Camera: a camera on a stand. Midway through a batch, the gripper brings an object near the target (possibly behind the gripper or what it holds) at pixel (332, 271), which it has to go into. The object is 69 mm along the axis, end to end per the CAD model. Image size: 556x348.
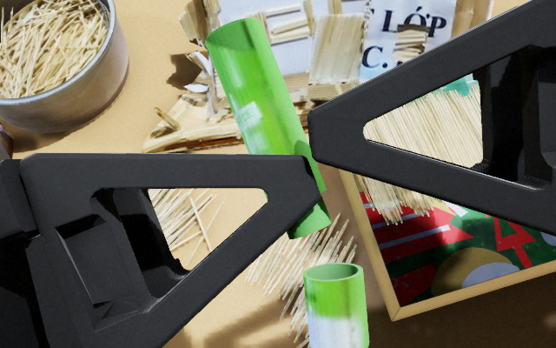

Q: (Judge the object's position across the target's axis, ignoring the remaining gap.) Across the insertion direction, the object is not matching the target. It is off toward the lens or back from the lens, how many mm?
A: Back from the lens, 4 mm.

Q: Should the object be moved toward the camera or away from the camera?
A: toward the camera

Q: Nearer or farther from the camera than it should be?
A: farther

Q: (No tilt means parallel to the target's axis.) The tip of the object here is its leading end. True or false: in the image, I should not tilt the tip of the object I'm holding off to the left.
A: False

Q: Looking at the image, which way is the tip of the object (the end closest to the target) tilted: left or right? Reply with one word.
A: right

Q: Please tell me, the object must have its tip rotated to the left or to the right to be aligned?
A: To the left.

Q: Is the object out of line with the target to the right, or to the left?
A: left

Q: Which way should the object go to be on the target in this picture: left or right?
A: right

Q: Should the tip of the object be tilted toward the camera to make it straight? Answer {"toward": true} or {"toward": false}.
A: {"toward": false}

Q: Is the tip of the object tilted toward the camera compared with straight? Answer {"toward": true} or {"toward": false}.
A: {"toward": true}

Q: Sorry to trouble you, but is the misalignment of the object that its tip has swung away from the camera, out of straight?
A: No
